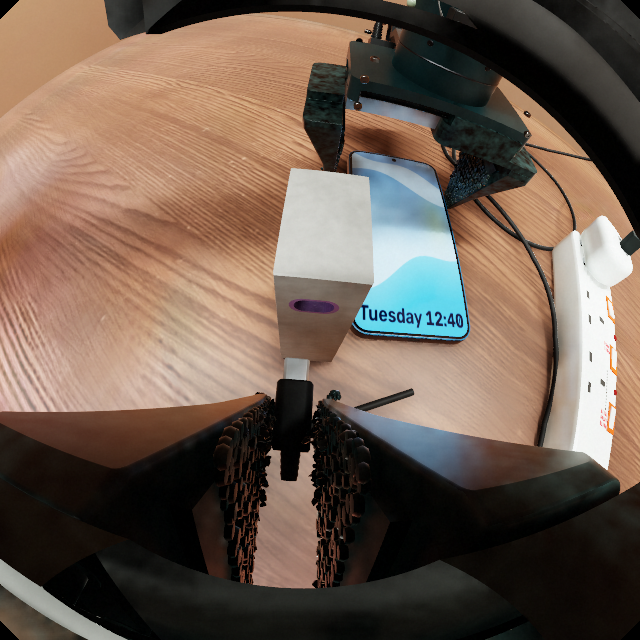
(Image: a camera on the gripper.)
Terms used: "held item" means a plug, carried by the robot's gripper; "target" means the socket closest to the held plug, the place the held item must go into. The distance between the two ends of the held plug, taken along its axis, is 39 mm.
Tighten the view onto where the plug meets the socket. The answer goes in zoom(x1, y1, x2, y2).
zoom(190, 200, 480, 490)
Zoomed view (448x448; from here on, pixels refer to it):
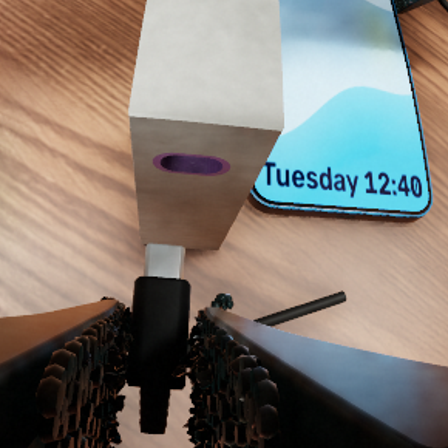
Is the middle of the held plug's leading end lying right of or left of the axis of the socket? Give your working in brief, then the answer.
Leading end at (165,246), socket at (191,164)
Gap along the axis ≈ 15.3 mm
Pushed straight in, it lands at (171,179)
Its miss has a component of 18.9 px left
Scale that way ≈ 4.66 px/mm
Offset = 18.9 / 4.66 = 4.1 mm
=> Left
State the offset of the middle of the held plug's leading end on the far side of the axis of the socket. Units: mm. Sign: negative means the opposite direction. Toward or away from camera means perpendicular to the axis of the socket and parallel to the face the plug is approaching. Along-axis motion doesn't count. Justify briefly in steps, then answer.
Leading end at (165,246), socket at (191,164)
Gap along the axis ≈ 15.3 mm
Pushed straight in, it lands at (171,179)
Its miss has a component of 16.1 px farther from the camera
Scale that way ≈ 1.86 px/mm
Offset = 16.1 / 1.86 = 8.7 mm
=> 8.7
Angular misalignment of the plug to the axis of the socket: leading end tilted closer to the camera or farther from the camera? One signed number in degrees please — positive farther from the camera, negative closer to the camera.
4
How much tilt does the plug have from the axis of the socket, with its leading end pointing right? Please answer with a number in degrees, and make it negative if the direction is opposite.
0
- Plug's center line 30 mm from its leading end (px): (155,388)
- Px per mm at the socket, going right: 4.8
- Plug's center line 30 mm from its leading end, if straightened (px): (154,388)
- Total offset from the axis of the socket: 9.6 mm
